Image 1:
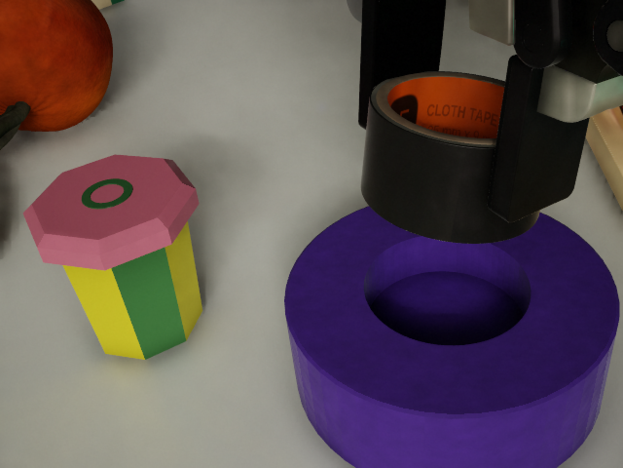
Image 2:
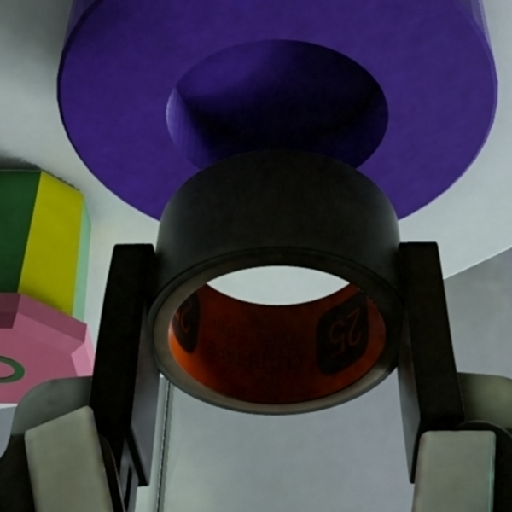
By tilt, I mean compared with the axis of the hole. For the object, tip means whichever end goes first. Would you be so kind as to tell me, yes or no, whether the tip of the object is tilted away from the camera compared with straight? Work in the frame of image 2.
Yes
